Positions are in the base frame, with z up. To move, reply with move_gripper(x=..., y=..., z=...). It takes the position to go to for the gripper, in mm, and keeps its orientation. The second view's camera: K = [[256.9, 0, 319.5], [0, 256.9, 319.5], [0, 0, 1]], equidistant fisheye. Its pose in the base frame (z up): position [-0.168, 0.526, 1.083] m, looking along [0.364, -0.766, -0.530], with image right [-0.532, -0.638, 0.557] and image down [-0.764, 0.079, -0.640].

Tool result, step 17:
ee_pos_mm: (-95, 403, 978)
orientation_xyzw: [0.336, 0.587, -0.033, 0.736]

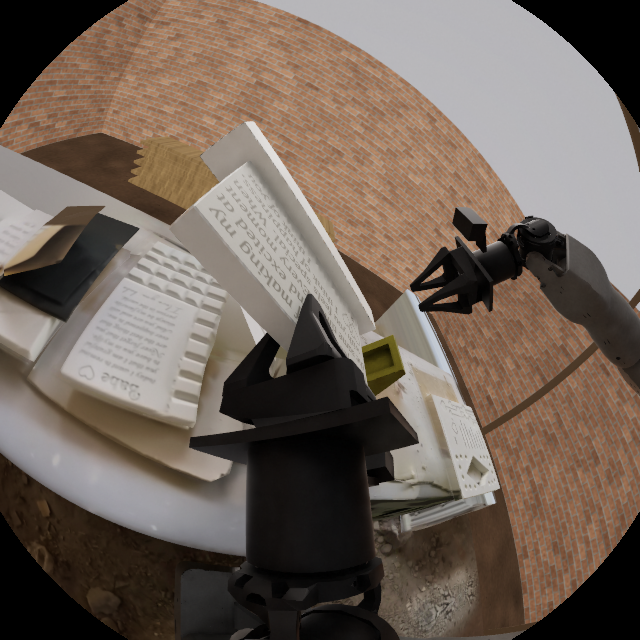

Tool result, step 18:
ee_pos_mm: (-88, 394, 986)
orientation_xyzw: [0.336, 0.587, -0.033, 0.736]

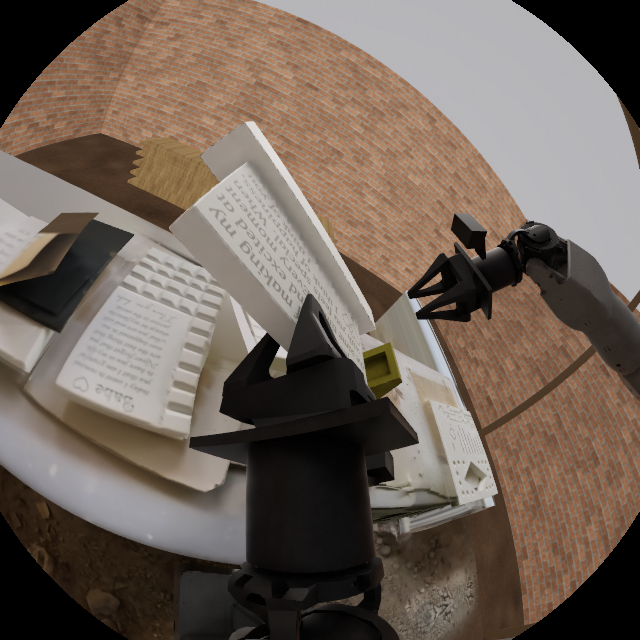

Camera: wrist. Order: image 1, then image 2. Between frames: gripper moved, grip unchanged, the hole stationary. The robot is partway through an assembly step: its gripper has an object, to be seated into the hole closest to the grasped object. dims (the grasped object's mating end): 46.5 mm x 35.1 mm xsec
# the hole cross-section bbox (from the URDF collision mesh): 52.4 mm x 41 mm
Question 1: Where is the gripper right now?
(-88, 394, 986)
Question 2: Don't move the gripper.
move_gripper(x=-88, y=394, z=986)
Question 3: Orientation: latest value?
[0.336, 0.587, -0.033, 0.736]
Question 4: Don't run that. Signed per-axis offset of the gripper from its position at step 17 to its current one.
(7, -9, 8)
